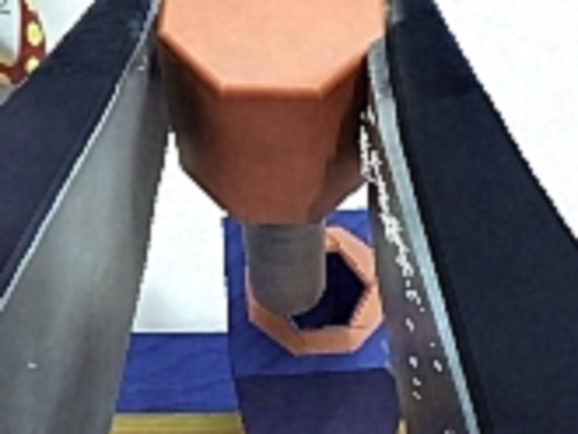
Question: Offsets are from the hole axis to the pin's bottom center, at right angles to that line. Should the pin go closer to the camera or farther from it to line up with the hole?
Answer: Farther
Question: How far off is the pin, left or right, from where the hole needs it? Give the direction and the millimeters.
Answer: 4.2 mm left
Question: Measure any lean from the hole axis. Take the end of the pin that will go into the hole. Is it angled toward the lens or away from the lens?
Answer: Toward the lens
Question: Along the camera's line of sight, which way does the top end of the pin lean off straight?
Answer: Away from the camera
